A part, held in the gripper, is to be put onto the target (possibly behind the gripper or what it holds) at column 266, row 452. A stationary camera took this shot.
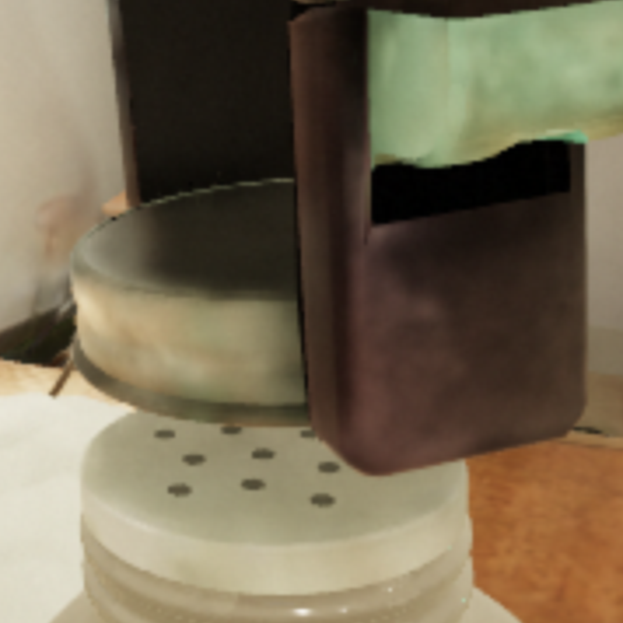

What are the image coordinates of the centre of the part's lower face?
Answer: (292, 336)
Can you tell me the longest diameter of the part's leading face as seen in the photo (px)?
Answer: 461
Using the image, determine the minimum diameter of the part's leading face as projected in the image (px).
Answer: 164
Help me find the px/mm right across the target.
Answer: 9.9
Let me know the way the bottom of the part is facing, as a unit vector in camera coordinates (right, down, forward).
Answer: [0.13, 0.96, 0.25]
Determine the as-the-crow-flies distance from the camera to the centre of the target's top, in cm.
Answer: 13.8 cm
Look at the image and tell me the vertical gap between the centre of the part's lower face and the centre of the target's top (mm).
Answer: 12.6
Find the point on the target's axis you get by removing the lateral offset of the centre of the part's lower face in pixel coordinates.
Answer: (261, 337)
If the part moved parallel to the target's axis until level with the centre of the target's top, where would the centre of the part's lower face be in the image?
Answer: (296, 451)
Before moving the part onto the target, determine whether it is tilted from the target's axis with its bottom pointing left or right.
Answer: Right
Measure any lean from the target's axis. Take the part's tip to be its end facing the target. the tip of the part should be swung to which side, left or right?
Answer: left
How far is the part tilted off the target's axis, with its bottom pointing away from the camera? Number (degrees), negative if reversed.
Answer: 1
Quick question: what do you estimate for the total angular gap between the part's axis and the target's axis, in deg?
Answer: 2
